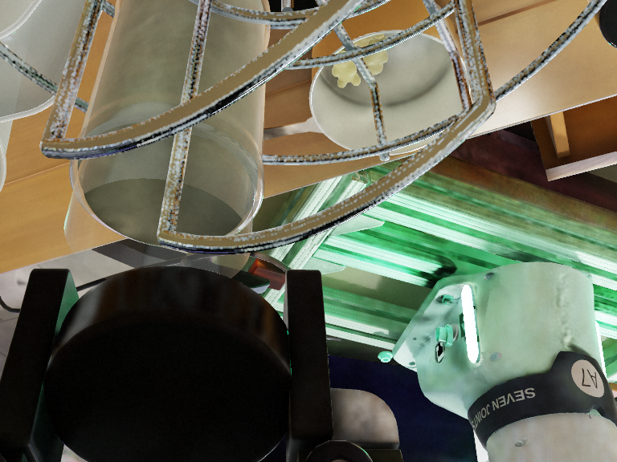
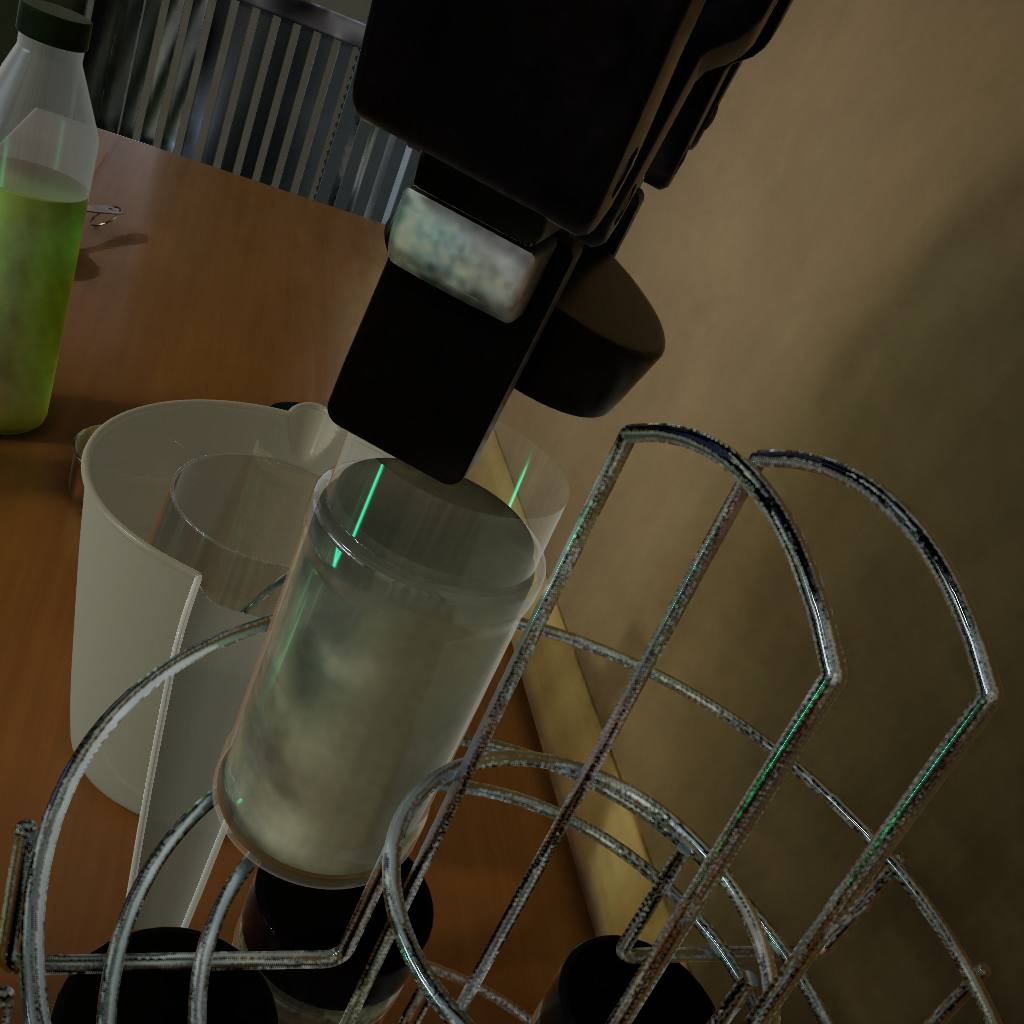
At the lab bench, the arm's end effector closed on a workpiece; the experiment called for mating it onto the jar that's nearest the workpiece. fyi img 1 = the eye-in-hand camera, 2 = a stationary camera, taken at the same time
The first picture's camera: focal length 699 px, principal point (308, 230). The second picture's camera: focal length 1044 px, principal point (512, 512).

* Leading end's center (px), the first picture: (177, 358)
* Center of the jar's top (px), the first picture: (166, 197)
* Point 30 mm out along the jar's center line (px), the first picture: (148, 308)
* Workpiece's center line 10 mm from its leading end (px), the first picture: (172, 396)
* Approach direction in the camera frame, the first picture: [-0.01, -0.78, 0.63]
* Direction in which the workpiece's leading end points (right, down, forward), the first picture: [-0.06, -0.55, 0.83]
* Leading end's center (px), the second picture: (504, 313)
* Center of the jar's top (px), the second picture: (437, 513)
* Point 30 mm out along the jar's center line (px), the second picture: (498, 364)
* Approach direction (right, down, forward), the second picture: [-0.37, 0.82, 0.44]
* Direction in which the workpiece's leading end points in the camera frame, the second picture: [-0.61, 0.64, 0.46]
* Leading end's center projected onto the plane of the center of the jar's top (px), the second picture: (419, 525)
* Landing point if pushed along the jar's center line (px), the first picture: (196, 202)
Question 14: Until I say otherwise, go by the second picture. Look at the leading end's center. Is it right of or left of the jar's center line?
Left
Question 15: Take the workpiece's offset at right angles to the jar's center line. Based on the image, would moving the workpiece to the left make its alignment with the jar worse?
Yes
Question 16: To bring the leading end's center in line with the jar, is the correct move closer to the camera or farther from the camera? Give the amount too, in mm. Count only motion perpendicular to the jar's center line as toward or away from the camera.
7 mm farther
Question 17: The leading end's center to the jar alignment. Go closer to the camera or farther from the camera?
Farther
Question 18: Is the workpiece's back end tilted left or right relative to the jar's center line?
Right
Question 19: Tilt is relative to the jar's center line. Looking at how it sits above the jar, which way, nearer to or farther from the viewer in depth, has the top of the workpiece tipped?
Toward the viewer
